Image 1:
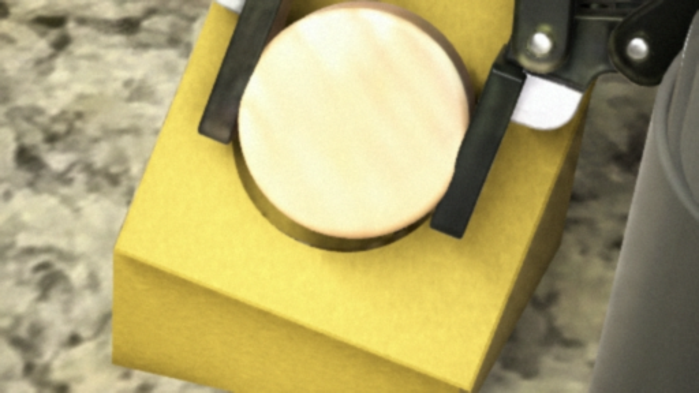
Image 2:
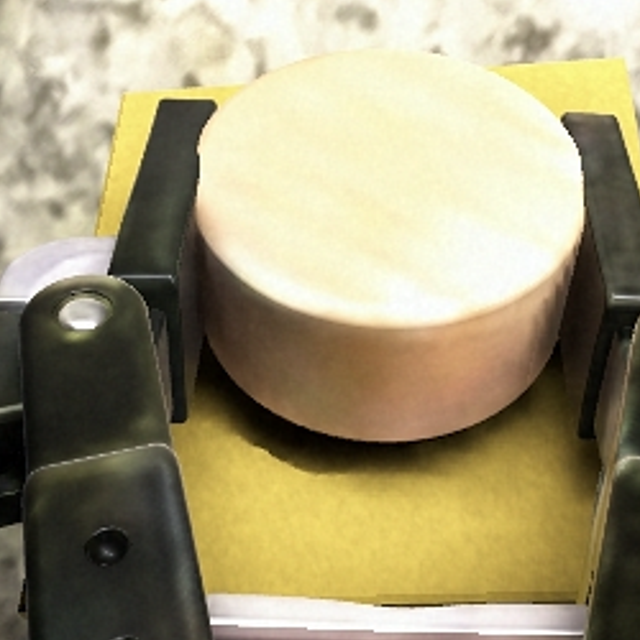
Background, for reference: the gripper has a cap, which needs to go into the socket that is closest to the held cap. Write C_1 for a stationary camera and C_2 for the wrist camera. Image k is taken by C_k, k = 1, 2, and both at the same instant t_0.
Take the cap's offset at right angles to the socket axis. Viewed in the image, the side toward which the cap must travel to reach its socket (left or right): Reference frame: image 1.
Left

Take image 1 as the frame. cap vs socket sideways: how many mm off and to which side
3 mm, right

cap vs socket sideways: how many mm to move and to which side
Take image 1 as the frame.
3 mm, left

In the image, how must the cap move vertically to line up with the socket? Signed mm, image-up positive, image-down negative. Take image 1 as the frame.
-5 mm

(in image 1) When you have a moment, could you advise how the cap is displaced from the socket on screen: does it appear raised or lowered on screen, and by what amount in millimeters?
Raised, 5 mm

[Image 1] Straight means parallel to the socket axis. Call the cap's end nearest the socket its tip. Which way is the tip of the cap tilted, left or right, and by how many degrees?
Right, 11 degrees

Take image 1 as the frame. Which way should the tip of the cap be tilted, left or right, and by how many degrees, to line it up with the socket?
Left, 11 degrees

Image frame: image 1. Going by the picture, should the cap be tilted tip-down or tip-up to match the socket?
tip-down

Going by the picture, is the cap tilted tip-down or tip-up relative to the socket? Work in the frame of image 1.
tip-up

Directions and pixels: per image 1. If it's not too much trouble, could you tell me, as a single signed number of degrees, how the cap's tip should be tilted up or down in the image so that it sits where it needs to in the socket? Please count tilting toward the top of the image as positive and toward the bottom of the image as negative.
-5°
